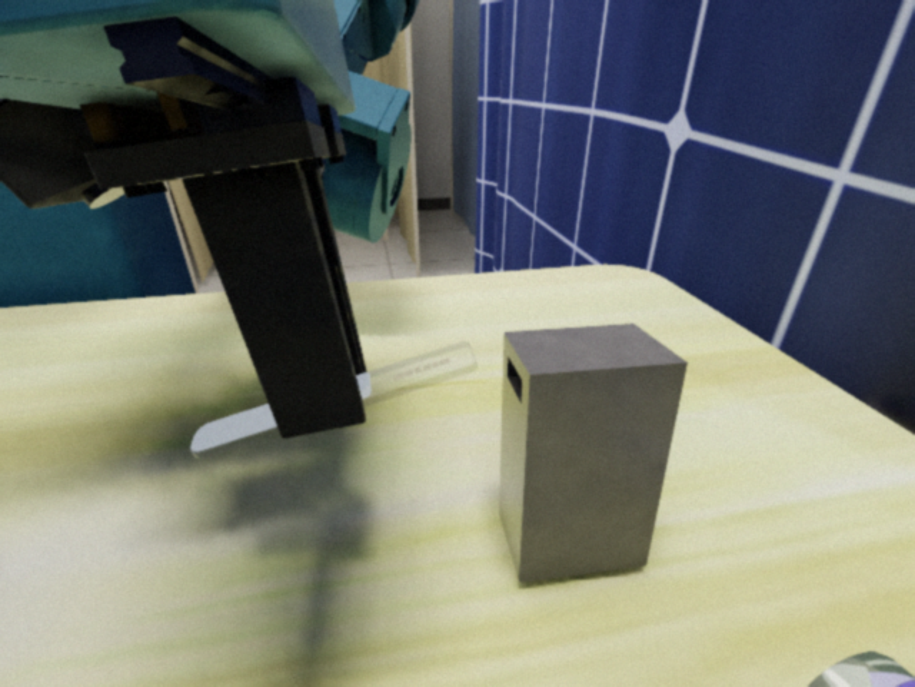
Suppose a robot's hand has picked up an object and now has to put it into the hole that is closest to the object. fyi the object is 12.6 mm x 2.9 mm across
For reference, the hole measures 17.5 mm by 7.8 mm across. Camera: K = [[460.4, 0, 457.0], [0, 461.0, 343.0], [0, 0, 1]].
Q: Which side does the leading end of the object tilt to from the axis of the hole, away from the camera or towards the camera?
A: Towards
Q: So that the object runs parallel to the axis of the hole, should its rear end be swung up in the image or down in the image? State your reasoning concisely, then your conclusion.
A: Leading end at x=473, y=354
50 mm back along its center line: x=317, y=404
If it were straight, that would be at x=305, y=366
The difference has a component of 39.1 px down in the image
At about 3.35 px/mm, that's 39.1 / 3.35 = 11.7 mm
Its rear end leans asin(11.7 / 50) = 14° that way, so its leading end points up in the image
=> Up
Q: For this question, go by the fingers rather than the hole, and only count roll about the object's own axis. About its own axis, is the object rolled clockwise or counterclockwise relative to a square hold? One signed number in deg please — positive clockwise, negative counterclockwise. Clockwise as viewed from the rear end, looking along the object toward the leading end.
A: +14
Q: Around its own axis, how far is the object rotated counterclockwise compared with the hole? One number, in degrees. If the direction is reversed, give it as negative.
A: -13
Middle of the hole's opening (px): x=514, y=378
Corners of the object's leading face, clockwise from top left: x=467, y=339, x=476, y=363, x=478, y=369, x=469, y=345
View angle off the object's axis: 88 degrees
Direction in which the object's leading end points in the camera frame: [0.95, -0.31, 0.02]
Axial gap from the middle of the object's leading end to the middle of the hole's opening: 12.0 mm
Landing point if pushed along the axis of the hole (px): x=511, y=351
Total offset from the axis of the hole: 8.5 mm
